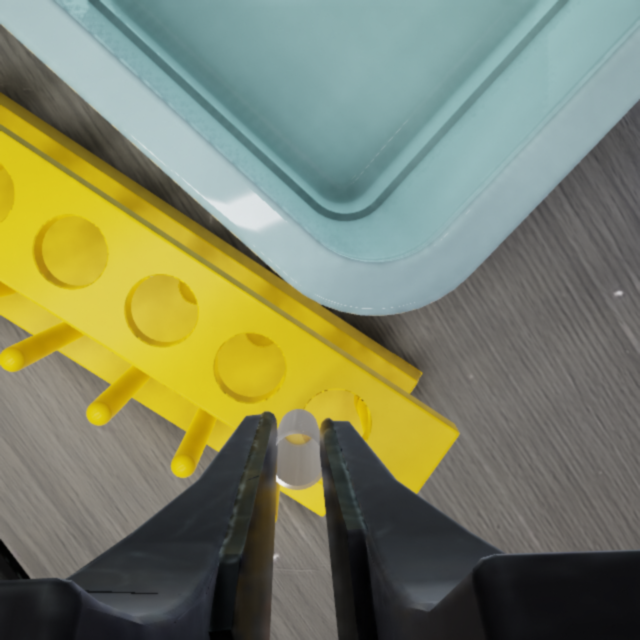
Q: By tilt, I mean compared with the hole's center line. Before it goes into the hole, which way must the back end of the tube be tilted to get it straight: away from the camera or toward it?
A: The back end must be tilted 11.7° away from the camera.
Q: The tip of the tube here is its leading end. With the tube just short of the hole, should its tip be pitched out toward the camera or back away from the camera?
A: Out toward the camera
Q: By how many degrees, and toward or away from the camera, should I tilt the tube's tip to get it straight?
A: 11.7 degrees, toward the camera.
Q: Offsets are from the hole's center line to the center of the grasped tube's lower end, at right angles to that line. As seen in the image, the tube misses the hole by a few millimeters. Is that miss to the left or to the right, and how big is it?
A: To the left, 11.5 mm
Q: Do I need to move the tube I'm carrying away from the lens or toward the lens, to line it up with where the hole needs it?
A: I need to move it away from the lens.
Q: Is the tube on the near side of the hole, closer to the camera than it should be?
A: Yes
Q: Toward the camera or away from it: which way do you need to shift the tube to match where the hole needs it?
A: Away
